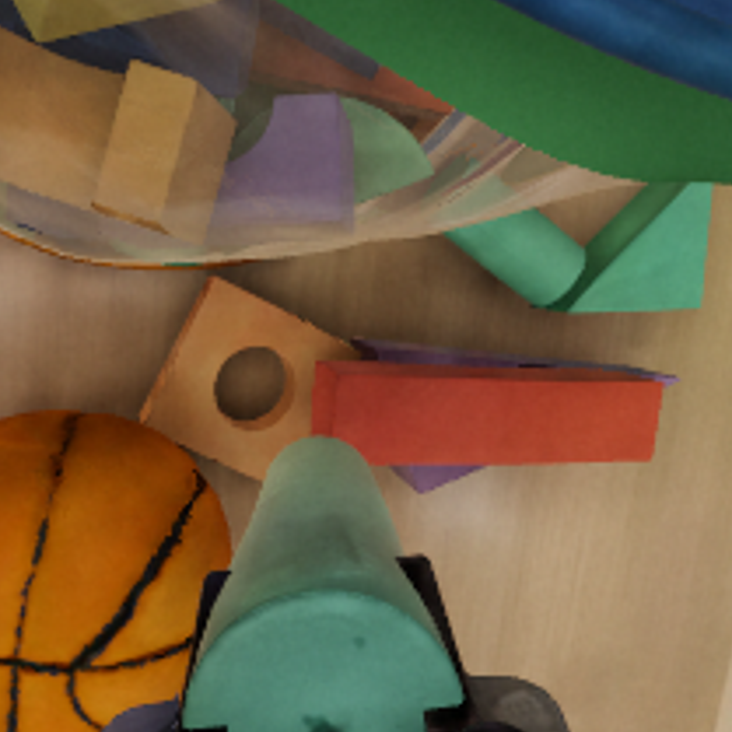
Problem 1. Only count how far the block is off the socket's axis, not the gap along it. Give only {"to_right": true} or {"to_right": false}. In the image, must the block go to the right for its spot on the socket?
{"to_right": false}

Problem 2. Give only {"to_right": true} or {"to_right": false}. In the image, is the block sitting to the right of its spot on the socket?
{"to_right": true}

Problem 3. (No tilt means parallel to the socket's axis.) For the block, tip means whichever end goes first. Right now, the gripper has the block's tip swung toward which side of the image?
Right

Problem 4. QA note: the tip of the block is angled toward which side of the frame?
Right

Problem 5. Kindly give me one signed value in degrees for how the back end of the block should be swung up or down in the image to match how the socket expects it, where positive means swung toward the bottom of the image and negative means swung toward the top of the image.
+7°

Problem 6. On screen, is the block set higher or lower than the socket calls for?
lower
